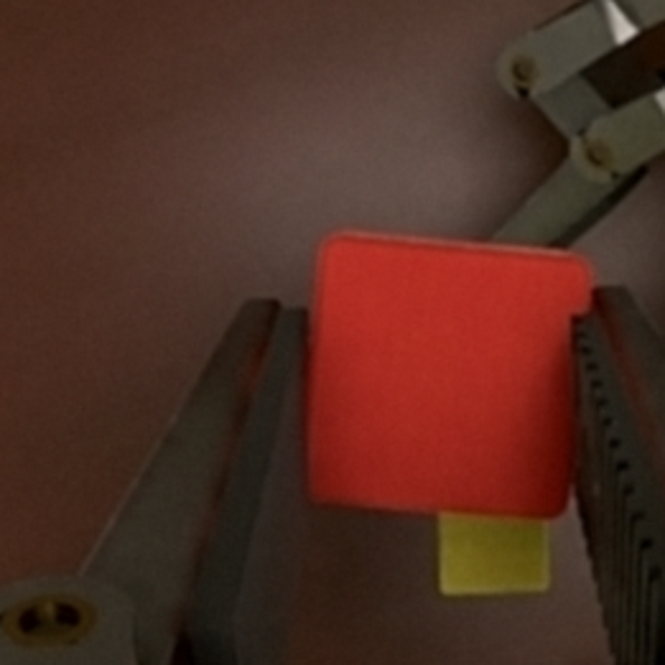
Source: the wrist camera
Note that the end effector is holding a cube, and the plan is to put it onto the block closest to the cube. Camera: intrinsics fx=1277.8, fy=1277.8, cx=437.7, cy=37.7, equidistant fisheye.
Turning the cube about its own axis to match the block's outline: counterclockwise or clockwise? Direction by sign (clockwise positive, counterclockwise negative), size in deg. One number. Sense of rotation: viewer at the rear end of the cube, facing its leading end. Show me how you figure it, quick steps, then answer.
Across its leading end, its midline runs from (320, 352) to (568, 374)
Matched to the block, that would run from (319, 367) to (568, 359)
So it's rolled about 7° clockwise
Answer: -7

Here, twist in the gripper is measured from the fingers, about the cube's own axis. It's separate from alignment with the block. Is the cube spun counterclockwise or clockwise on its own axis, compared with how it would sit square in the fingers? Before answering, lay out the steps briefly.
Across its leading end, its midline runs from (320, 352) to (568, 374)
Square in the fingers, that would run from (319, 368) to (568, 359)
So it's rolled about 7° clockwise
Answer: Clockwise

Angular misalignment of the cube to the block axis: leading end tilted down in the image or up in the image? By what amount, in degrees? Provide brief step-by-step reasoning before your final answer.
Leading end at (444, 364)
10 mm back along its center line: (444, 375)
If it were straight, that would be at (443, 370)
The difference has a component of 5.3 px down in the image
At about 8.87 px/mm, that's 5.3 / 8.87 = 0.6 mm
Its rear end leans asin(0.6 / 10) = 3° that way, so its leading end points up in the image
Answer: Up, 3°

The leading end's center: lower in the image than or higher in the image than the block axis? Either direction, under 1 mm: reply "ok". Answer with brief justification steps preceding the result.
Leading end at (444, 364), block at (492, 484)
Gap along the axis ≈ 2.2 mm
Pushed straight on, it lands at (444, 363)
Its miss has a component of 121.0 px up in the image
Scale that way ≈ 8.11 px/mm
Offset = 121.0 / 8.11 = 14.9 mm
Answer: Higher

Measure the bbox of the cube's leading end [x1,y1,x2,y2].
[309, 229, 579, 494]

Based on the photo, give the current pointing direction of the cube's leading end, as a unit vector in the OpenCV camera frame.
[0.00, 0.13, 0.99]

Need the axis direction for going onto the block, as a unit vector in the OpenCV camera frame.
[0.01, 0.19, 0.98]
